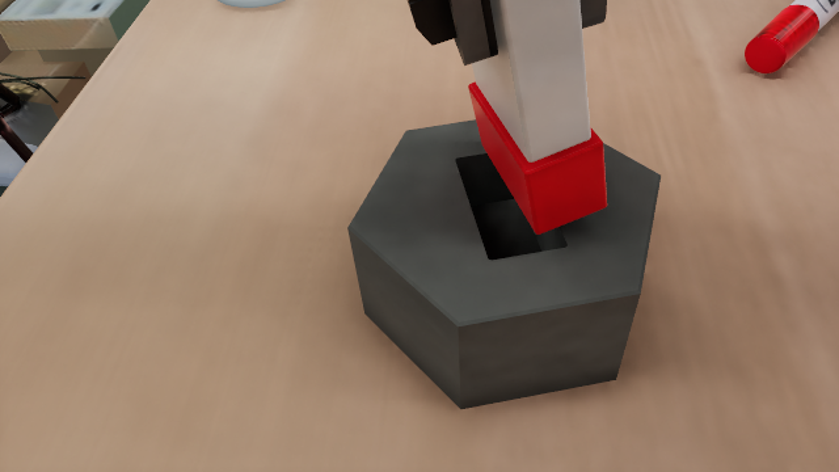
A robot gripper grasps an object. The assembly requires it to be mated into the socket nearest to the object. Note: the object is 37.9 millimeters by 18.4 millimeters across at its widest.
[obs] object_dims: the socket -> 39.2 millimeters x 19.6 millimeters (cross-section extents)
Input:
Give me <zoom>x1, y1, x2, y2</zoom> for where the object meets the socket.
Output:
<zoom>360, 0, 750, 390</zoom>
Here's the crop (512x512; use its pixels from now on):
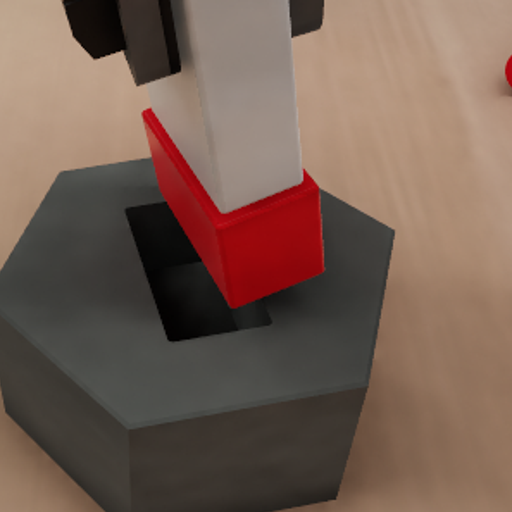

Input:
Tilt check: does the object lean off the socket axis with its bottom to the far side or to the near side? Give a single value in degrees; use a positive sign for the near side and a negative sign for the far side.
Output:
-3

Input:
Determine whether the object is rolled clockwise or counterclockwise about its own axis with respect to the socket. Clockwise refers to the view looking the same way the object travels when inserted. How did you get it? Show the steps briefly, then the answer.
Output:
Across its bottom, its midline runs from (192, 247) to (280, 211)
Matched to the socket, that would run from (191, 243) to (282, 215)
So it's rolled about 7° counterclockwise
Answer: counterclockwise

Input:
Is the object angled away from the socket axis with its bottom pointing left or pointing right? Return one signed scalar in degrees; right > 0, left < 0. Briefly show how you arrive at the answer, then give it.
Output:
Bottom at (236, 229)
30 mm back along its center line: (215, 103)
If it were straight, that would be at (248, 95)
The difference has a component of 32.4 px left
At about 5.97 px/mm, that's 32.4 / 5.97 = 5.4 mm
Its top leans asin(5.4 / 30) = 10° that way, so its bottom points right
Answer: 10

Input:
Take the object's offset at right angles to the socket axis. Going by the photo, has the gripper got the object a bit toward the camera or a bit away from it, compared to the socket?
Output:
A bit away from the camera, 3.8 mm.

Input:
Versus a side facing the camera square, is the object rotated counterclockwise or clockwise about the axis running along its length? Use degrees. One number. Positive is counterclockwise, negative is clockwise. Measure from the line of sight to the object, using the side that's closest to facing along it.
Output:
17
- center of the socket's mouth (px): (193, 262)
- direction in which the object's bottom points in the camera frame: [0.25, 0.65, 0.72]
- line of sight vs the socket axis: 47°
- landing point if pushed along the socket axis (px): (234, 251)
